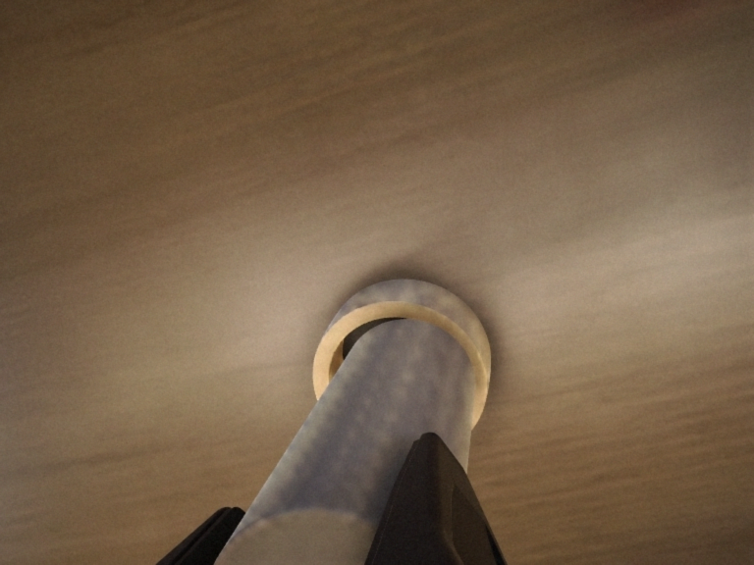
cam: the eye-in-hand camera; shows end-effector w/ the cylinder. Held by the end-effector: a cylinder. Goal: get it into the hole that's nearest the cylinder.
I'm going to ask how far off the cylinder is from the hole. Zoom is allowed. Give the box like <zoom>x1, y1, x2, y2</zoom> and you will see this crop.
<zoom>240, 115, 690, 565</zoom>
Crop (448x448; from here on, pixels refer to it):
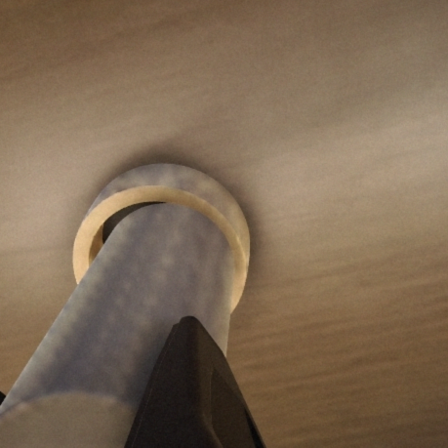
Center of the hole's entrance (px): [157, 267]
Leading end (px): [168, 266]
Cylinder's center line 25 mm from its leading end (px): [154, 307]
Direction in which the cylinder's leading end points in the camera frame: [0.14, -0.20, 0.97]
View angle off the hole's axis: 28.7°
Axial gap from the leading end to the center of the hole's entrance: 5.2 mm
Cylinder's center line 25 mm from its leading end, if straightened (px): [149, 324]
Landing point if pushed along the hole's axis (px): [171, 255]
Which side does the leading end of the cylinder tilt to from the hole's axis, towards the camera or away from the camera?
Away
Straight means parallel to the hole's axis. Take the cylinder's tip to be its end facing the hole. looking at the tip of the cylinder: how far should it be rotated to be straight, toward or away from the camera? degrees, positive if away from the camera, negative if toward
-8.8°
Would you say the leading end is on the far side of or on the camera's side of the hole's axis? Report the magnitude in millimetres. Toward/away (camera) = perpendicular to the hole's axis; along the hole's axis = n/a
4.1 mm to the camera's side
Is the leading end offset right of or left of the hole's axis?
Right
